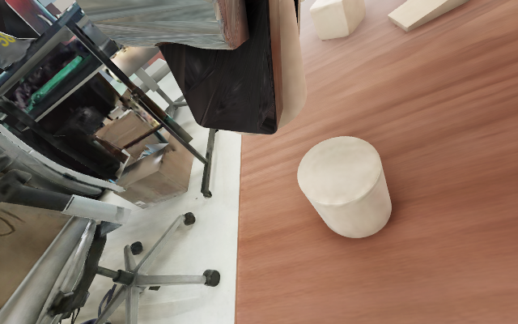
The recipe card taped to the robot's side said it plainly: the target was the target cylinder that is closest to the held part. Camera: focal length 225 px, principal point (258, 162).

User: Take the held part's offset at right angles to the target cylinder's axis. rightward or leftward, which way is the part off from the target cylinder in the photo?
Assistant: leftward
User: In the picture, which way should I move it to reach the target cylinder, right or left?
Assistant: right
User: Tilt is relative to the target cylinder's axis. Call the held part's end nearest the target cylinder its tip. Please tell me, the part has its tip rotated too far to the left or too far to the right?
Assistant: Too far to the left.
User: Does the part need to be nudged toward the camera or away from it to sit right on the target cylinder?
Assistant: Toward it
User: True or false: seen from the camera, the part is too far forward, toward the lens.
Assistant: False
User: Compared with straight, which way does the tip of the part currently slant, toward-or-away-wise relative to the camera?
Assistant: Away from the camera
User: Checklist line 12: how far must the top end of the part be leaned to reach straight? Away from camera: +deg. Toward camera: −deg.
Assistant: 9.6°
